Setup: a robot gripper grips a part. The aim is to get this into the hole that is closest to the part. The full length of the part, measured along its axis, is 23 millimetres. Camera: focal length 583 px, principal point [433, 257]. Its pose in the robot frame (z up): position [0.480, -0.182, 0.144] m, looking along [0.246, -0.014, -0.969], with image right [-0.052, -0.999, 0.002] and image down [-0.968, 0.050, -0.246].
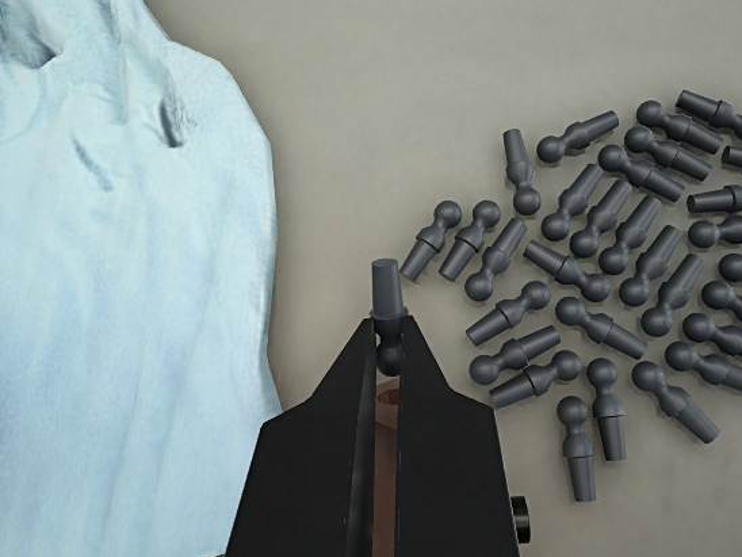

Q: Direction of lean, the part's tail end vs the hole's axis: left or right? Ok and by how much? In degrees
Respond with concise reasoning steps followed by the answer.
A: Leading end at [394, 374]
20 mm back along its center line: [386, 278]
If it were straight, that would be at [388, 272]
The difference has a component of 2.2 px left
At about 5.41 px/mm, that's 2.2 / 5.41 = 0.4 mm
Its tail end leans asin(0.4 / 20) = 1° that way, so its leading end points right
Answer: 1° left
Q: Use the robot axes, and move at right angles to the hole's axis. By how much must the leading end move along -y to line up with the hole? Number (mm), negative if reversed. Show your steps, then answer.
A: Move right ≈ 0.5 mm, along [0.02, -1.00, -0.06]
Move farther from the camera ≈ 0.4 mm, along [0.39, 0.06, -0.92]
y: 0.5 × -1.0 + 0.4 × 0.06 = -0.5 mm
Answer: 0.5
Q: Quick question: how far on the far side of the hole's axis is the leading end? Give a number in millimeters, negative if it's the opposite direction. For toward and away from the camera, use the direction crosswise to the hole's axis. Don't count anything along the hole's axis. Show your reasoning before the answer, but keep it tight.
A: Leading end at [394, 374], hole at [398, 396]
Gap along the axis ≈ 4.6 mm
Pushed straight in, it lands at [395, 397]
Its miss has a component of 0.7 px closer to the camera
Scale that way ≈ 1.95 px/mm
Offset = 0.7 / 1.95 = 0.4 mm
Answer: -0.4
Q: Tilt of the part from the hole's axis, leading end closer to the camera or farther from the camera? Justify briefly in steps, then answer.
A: If it were straight, the part would be seen about 70° from end-on
It's seen about 60° from end-on
Its tail end leans 70 - 60 = 10° closer to the camera, so its leading end points farther from the camera
Answer: Farther
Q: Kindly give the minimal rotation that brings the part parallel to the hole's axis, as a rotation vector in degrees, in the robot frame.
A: [0, 11, 0]
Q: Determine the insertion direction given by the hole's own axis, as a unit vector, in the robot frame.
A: [-0.92, 0.00, -0.39]
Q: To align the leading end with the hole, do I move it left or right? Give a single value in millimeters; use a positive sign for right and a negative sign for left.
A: 0.5
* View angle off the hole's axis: 68°
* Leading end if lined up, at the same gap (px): [396, 373]
